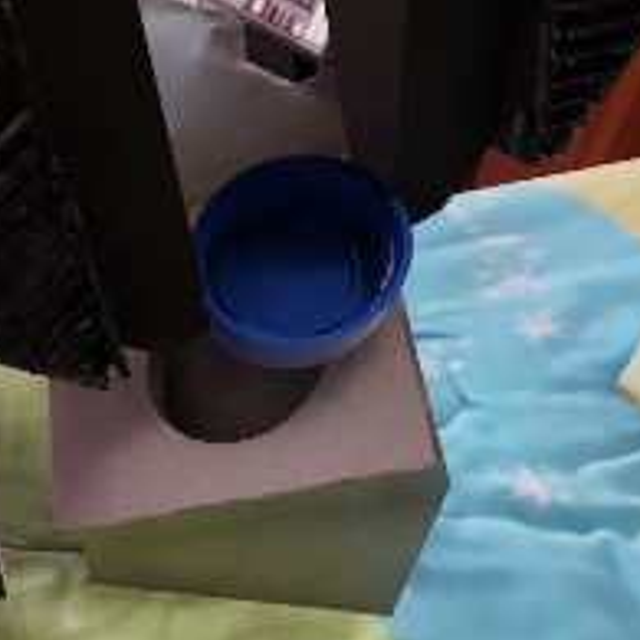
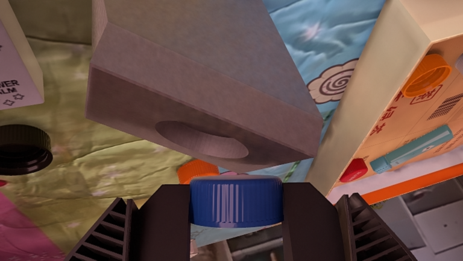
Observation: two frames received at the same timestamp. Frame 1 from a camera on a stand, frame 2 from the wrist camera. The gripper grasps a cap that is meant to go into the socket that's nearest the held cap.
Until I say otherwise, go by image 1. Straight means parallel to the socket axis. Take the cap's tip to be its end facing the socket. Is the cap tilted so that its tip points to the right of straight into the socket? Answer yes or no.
no

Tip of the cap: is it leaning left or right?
Left.

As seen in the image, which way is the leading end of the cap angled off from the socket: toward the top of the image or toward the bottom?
top

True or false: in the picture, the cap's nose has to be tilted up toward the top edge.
False

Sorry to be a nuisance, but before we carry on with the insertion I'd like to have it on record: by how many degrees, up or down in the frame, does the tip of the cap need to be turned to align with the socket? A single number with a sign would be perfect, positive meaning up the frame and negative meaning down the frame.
-7°

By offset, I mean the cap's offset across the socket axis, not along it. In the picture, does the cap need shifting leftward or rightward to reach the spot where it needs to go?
It needs shifting leftward.

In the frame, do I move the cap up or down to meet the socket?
down

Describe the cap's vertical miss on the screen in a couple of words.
Too far up

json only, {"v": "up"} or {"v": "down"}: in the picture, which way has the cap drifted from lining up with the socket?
{"v": "up"}
